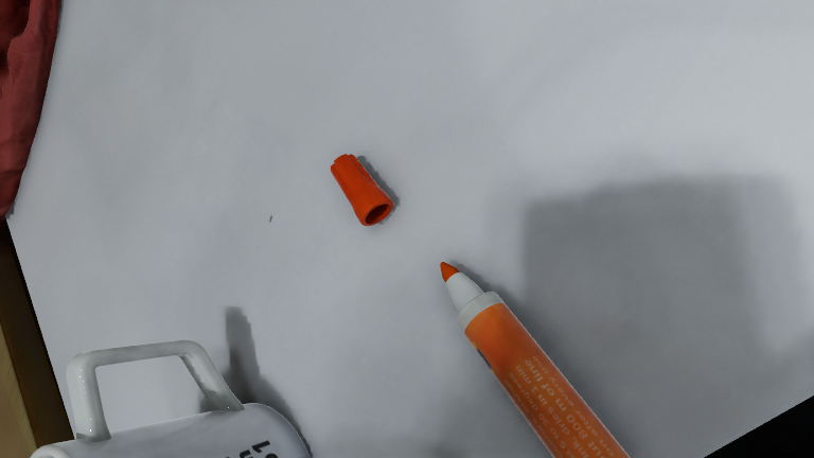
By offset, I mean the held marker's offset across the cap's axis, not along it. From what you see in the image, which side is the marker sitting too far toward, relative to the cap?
The right
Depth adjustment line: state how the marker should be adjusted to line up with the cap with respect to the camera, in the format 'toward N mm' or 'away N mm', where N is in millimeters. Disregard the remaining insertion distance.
away 2.6 mm
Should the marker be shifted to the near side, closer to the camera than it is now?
No
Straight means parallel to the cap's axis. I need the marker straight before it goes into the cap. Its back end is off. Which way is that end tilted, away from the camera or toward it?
Toward the camera.
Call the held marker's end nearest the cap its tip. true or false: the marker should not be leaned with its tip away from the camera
true
